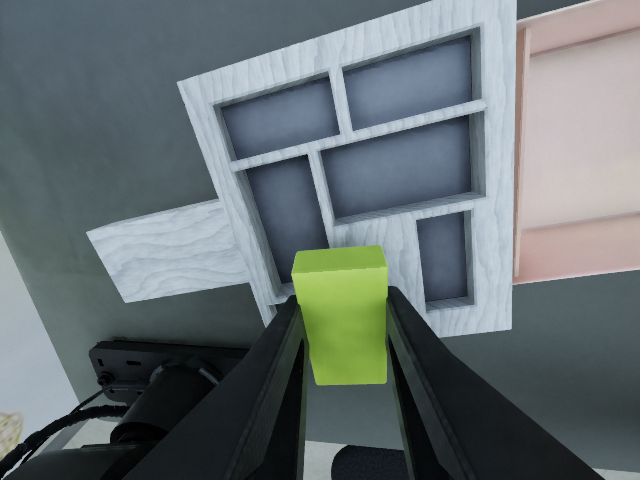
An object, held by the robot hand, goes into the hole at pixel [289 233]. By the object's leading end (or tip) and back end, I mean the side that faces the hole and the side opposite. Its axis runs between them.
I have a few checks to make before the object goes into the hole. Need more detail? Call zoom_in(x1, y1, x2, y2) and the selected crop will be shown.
zoom_in(100, 30, 490, 420)
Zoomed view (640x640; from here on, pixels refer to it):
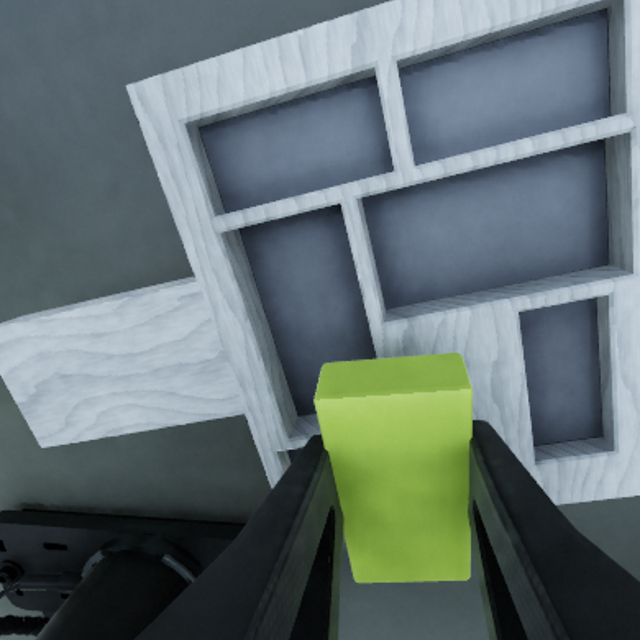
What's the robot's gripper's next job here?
Tilt the object's back end 5° left and 9° to the near side, pivoting on its leading end. Twist it 7° counterclockwise, as seen from its back end. Shift the object 29.3 mm left and 17.9 mm to the near side. Then guide it straight in.
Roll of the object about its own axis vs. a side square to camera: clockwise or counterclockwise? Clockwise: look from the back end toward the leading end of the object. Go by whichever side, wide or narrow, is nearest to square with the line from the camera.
Counterclockwise
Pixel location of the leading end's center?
(401, 458)
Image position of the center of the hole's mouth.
(310, 334)
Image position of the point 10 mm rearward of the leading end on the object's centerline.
(402, 493)
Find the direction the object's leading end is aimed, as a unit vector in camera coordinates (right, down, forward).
[0.05, -0.51, 0.86]
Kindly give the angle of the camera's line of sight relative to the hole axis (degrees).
22
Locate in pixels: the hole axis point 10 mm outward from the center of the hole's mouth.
(302, 347)
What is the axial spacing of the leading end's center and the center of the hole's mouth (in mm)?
19.9
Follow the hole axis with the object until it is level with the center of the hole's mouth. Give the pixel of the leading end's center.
(401, 416)
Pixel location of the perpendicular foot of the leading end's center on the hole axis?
(292, 363)
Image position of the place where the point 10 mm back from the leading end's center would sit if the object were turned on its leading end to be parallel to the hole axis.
(401, 486)
